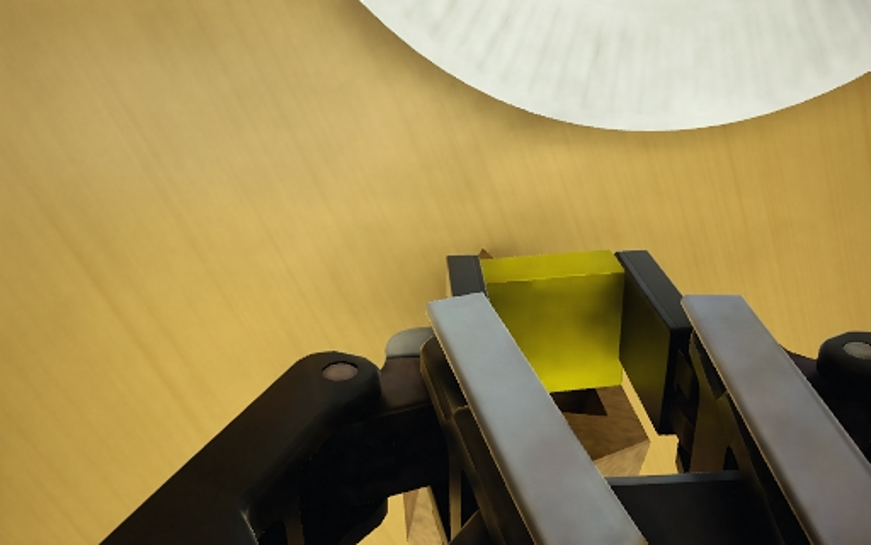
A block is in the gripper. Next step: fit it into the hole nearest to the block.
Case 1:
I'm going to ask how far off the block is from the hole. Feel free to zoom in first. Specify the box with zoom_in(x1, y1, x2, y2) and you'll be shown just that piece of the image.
zoom_in(380, 245, 680, 545)
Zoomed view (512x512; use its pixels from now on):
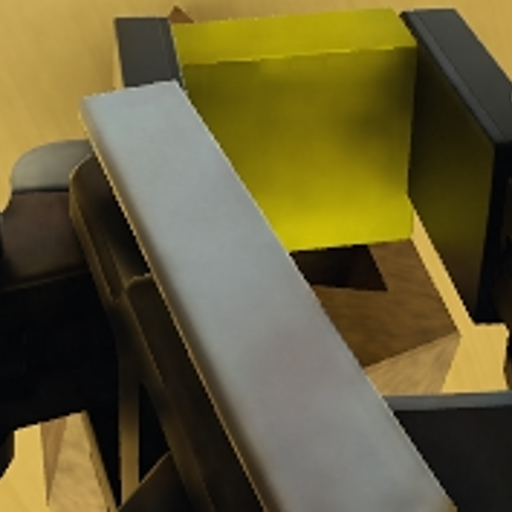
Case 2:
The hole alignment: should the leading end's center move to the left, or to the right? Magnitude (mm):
1.3 mm left
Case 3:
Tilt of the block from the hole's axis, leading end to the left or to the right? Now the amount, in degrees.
12° right
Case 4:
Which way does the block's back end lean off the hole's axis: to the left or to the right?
left
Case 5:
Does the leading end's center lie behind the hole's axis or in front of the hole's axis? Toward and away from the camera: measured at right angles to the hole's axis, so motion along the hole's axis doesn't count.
in front
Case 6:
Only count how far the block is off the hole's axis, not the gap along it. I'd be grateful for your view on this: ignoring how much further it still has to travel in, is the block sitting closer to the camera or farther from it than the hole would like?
closer
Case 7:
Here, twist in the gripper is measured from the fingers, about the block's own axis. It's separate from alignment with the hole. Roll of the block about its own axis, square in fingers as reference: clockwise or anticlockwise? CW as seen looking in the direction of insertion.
anticlockwise
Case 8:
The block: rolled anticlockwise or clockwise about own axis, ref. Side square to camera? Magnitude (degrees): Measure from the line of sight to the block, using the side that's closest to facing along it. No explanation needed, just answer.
17° anticlockwise
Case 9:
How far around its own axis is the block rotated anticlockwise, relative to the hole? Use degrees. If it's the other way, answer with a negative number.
3
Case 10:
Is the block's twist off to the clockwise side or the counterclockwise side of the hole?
counterclockwise
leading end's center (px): (277, 228)
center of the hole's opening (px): (260, 250)
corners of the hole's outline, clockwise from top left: (135, 209), (361, 232), (389, 292), (149, 270)
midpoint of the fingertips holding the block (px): (278, 84)
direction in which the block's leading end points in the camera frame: [0.02, 0.91, 0.40]
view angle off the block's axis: 59°
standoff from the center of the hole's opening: 9.0 mm
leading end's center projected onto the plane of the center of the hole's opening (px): (260, 284)
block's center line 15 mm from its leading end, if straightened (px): (306, 127)
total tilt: 12°
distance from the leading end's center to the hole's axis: 8.0 mm
